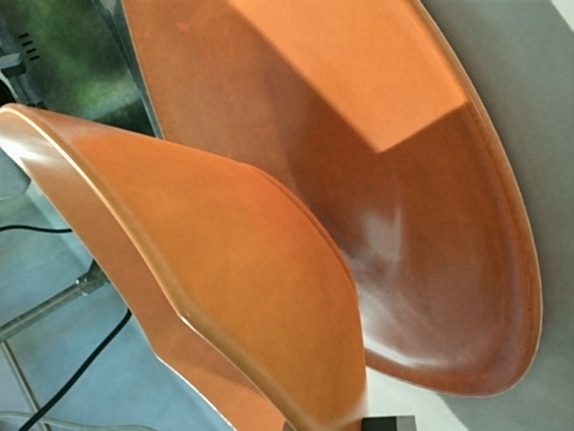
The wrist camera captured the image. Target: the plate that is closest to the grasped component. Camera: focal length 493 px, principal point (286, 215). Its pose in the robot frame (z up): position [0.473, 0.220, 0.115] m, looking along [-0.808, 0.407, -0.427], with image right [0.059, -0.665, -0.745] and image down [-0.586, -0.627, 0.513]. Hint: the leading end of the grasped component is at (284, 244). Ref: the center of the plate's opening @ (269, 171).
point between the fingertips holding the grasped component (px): (352, 429)
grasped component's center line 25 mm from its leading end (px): (241, 281)
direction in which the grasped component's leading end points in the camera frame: [0.71, -0.58, 0.39]
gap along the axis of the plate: 16.8 mm
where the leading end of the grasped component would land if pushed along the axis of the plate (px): (312, 223)
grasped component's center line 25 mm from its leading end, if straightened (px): (239, 277)
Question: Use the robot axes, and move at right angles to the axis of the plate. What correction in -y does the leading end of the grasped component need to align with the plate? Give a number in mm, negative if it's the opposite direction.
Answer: -29.9
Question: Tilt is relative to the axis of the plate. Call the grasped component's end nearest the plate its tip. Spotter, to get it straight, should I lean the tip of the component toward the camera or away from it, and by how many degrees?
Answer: Away from the camera, 2.0°
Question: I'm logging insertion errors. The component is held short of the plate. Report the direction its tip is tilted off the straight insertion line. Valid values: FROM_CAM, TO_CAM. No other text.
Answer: TO_CAM
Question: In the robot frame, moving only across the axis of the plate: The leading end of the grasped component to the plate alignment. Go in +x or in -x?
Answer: +x
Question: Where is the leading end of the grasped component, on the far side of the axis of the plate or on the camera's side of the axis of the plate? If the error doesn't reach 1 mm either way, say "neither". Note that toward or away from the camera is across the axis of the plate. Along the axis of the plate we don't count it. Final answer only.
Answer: camera's side
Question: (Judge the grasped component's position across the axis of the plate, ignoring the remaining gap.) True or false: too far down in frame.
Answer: True
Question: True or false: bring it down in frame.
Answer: False
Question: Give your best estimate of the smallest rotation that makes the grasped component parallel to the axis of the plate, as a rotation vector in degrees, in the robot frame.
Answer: [-3, 4, 0]
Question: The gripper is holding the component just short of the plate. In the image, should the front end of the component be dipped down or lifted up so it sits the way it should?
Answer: down
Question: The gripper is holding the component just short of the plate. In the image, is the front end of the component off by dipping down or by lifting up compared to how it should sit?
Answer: up
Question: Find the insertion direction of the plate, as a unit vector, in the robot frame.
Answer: [0.00, 0.00, -1.00]
